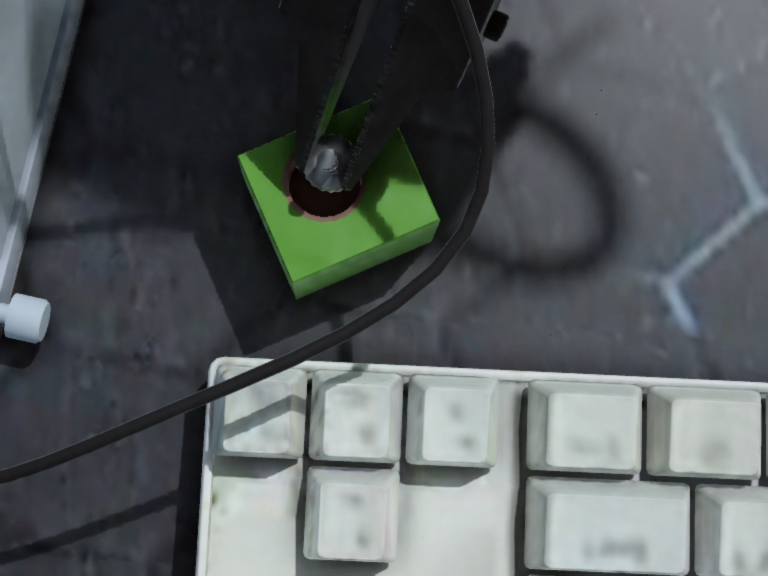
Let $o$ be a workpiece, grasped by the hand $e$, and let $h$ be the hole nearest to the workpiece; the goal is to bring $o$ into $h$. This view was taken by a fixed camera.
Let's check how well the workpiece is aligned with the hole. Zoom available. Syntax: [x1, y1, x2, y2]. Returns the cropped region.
[220, 50, 410, 240]
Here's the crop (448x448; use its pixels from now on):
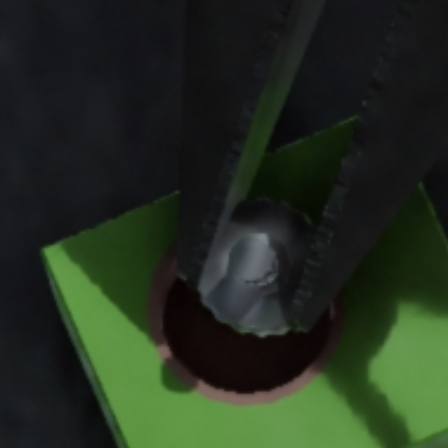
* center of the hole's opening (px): [246, 307]
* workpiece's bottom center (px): [266, 270]
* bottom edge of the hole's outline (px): [245, 394]
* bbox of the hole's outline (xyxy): [159, 222, 332, 393]
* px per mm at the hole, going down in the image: 11.9
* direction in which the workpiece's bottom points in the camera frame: [0.06, -0.01, 1.00]
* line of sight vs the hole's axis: 11 degrees

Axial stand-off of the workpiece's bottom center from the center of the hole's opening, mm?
Hard to tell when looking along the axis: roughly 0 to 11 mm. A look from the side would help.
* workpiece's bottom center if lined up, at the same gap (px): [245, 300]
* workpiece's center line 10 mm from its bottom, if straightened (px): [265, 245]
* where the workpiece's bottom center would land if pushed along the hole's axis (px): [266, 277]

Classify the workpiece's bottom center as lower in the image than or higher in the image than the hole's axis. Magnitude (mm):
2.5 mm higher

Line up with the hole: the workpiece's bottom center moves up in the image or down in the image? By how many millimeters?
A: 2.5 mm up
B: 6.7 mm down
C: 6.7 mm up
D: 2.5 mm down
D

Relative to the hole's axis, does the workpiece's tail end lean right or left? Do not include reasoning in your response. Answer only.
left

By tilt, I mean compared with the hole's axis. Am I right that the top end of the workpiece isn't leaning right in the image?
Yes

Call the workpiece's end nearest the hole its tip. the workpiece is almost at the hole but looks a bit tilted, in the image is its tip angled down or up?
its tip is angled up.

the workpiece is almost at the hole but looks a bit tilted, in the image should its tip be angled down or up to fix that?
its tip should be angled down.
